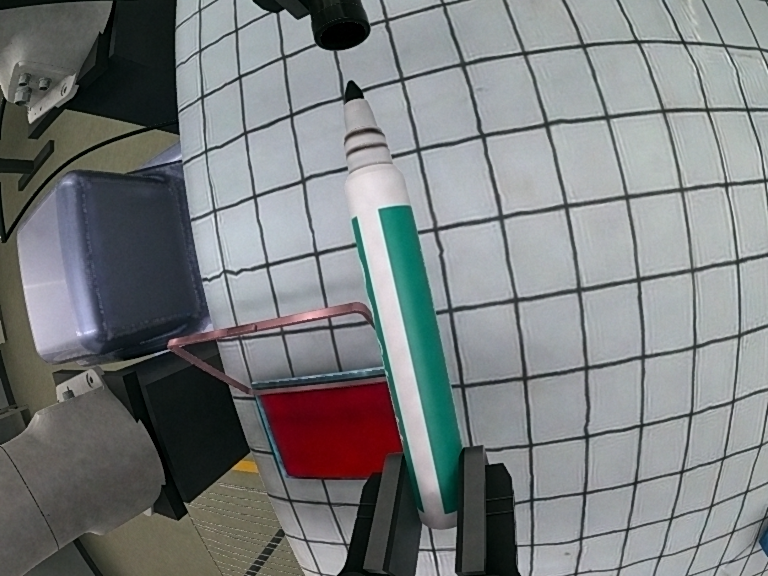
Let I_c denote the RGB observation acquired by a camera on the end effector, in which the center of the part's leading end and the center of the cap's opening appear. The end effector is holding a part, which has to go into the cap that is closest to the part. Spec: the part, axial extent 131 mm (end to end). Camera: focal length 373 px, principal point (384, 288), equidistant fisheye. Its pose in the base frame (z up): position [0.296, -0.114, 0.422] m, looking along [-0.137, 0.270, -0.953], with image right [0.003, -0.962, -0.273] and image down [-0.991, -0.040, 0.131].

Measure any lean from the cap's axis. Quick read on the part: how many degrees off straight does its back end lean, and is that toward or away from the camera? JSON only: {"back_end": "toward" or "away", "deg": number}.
{"back_end": "toward", "deg": 2.1}

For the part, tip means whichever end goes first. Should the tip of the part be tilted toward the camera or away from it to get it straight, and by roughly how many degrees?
Toward the camera, 2.1°

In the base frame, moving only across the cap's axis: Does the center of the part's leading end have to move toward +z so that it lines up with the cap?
yes

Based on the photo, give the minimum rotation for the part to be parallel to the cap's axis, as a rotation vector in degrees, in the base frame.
[1, -2, 0]

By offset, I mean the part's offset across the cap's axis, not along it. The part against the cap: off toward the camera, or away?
away

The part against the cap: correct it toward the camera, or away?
toward the camera

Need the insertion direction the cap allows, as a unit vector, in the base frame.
[0.97, 0.24, -0.01]

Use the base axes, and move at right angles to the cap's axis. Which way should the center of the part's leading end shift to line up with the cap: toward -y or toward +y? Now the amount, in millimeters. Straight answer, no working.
-y, 2.9 mm

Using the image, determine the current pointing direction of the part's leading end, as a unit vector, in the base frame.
[0.97, 0.25, -0.05]

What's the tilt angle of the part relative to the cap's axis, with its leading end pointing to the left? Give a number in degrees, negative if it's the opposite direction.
-0.4

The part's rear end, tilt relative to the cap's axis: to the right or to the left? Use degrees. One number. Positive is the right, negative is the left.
-0.4

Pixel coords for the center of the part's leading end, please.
(350, 81)

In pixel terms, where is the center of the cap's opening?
(343, 35)

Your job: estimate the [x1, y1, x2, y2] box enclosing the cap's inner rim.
[320, 22, 365, 48]

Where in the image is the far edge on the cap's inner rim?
(345, 47)

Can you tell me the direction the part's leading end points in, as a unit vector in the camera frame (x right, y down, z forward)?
[-0.22, -0.98, -0.02]

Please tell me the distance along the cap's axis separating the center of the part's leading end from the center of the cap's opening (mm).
11.4 mm

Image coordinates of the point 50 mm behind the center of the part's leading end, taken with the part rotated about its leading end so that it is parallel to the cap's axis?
(390, 248)
